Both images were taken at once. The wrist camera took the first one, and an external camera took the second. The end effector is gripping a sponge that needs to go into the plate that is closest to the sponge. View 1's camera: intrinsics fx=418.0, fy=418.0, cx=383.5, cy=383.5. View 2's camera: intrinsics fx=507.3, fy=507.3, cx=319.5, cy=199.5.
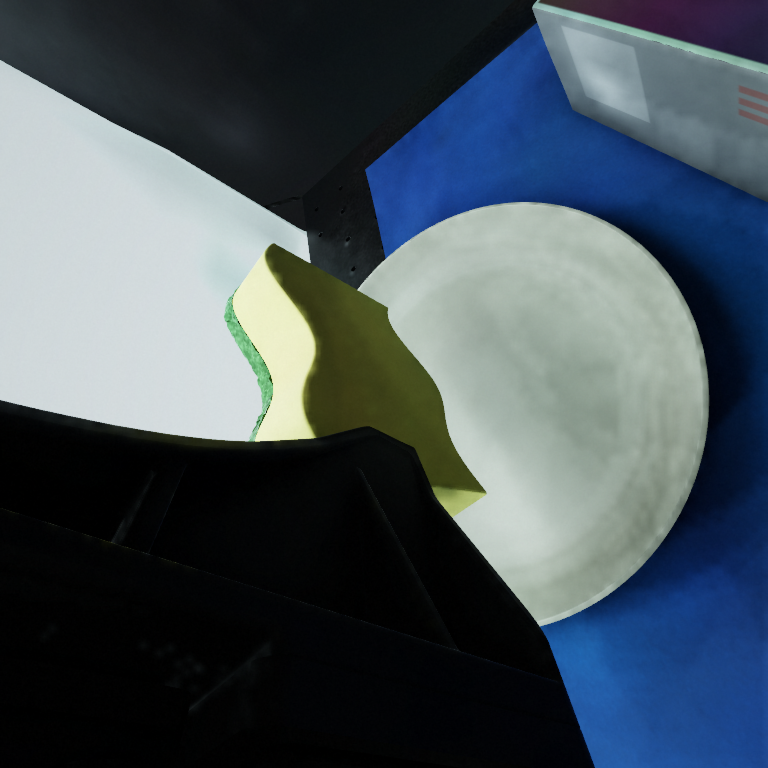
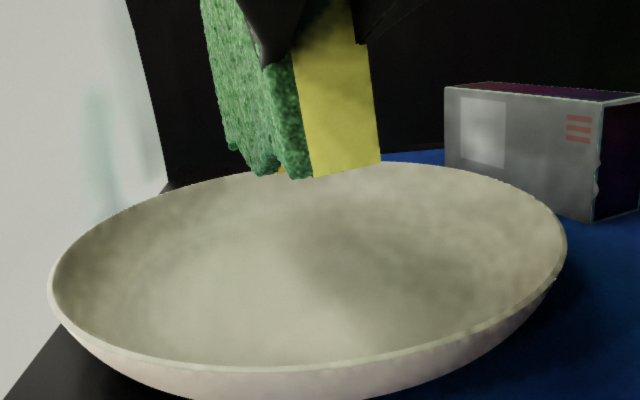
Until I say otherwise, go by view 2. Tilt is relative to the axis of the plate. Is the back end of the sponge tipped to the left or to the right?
left

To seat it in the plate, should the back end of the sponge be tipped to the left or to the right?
right

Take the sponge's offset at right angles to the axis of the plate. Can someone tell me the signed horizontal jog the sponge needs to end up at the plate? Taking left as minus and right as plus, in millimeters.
+4 mm

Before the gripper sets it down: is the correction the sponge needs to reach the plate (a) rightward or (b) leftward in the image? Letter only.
a

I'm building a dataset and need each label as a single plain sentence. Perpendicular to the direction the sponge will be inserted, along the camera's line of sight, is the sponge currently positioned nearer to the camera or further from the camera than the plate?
It is positioned nearer to the camera.

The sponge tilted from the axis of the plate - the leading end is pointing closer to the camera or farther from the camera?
Closer

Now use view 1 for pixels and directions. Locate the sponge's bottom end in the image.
(413,406)

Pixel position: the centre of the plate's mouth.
(446,396)

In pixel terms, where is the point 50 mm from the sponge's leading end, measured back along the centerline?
(321,373)

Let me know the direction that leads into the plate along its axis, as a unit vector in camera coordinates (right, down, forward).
[0.62, 0.23, 0.75]

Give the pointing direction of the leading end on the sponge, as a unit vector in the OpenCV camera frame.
[0.69, 0.26, 0.67]

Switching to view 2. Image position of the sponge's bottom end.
(291,169)

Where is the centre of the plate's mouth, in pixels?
(305,222)

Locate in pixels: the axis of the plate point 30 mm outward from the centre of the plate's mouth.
(299,153)

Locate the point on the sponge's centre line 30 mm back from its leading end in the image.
(277,92)

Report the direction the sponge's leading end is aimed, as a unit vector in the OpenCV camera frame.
[0.17, 0.95, 0.25]

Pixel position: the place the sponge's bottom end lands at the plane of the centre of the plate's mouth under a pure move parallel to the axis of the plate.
(297,231)

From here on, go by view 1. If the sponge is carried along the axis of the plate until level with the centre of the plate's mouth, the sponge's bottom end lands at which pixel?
(444,416)
